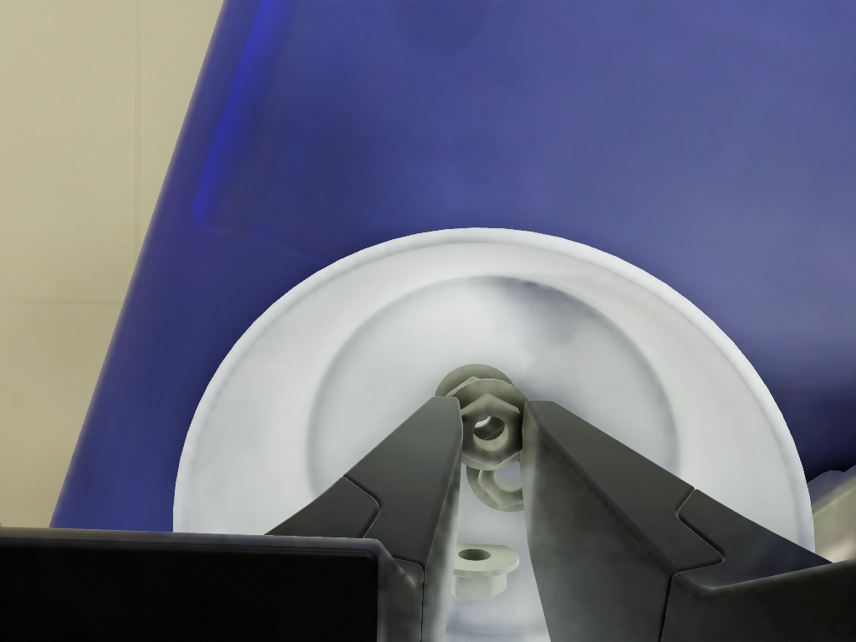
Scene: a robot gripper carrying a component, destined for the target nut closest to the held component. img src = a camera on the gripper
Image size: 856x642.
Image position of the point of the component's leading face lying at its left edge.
(441, 424)
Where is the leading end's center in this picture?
(487, 423)
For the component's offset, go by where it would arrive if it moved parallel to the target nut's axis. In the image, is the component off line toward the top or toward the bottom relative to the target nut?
Toward the bottom
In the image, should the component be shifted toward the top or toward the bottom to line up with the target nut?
Toward the top
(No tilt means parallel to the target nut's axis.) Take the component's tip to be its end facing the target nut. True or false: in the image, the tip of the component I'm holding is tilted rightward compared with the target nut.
False
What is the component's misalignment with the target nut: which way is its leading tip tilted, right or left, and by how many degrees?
Left, 6 degrees
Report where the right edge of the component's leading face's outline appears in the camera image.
(534, 423)
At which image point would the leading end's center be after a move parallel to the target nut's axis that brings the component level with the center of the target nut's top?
(488, 419)
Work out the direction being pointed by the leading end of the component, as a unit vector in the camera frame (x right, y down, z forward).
[0.00, -0.15, 0.99]
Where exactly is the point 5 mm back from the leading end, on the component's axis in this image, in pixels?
(490, 433)
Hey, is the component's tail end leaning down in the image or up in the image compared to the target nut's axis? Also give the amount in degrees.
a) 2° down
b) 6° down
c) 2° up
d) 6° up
b
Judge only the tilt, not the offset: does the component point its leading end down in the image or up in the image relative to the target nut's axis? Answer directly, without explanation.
up
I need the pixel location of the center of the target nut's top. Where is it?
(475, 411)
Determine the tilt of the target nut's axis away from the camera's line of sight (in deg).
9
